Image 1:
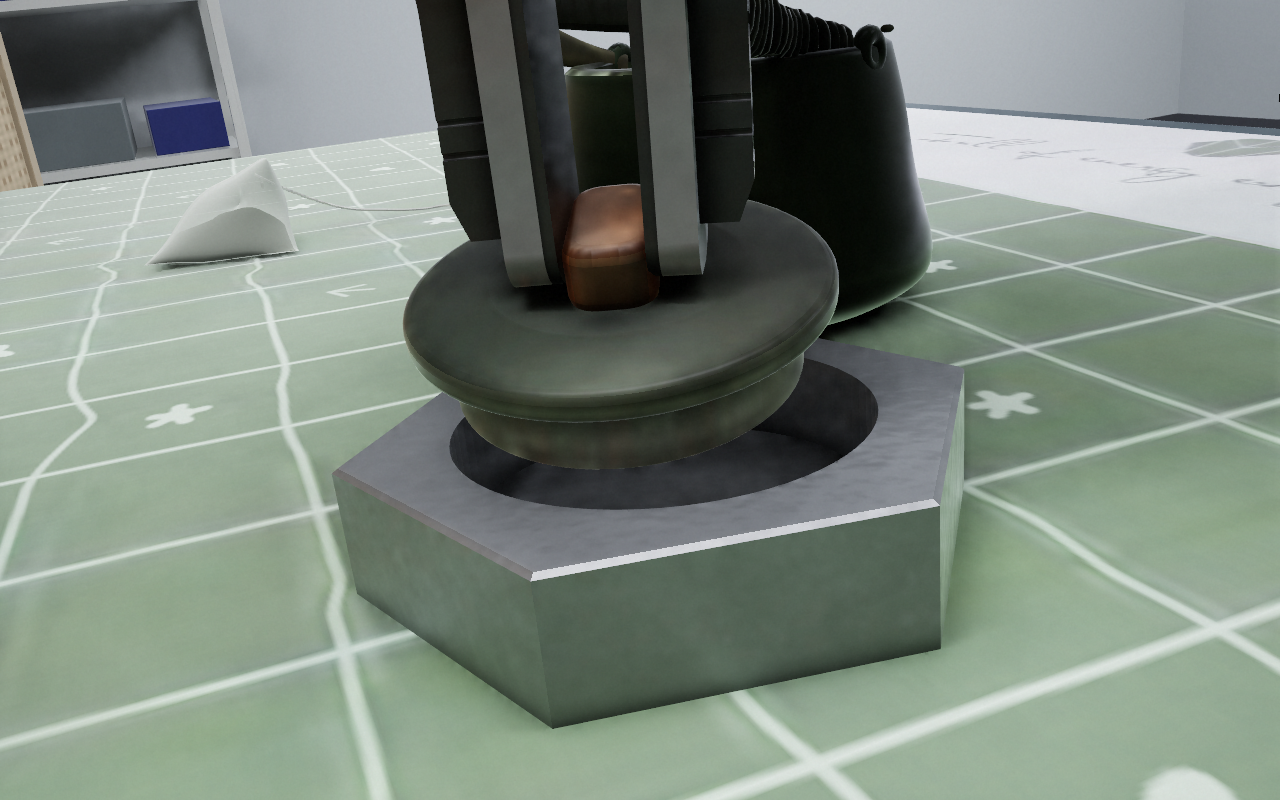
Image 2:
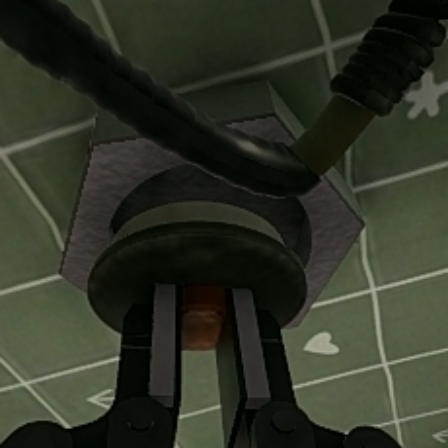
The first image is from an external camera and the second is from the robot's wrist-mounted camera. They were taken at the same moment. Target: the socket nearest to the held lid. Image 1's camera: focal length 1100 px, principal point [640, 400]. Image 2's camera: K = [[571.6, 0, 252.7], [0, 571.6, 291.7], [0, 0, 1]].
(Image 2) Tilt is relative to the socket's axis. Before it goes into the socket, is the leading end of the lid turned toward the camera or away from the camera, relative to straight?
toward

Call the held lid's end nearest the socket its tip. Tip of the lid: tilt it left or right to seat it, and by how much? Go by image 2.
Left by 2°

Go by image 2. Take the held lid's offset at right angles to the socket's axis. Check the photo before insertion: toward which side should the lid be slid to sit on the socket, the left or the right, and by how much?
The right, 3.7 mm

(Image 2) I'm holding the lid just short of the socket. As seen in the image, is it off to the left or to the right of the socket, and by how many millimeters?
To the left, 3.7 mm

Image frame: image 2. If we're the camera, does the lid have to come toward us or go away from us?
away from us

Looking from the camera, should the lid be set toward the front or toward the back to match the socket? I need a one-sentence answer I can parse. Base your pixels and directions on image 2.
It should be set toward the back.
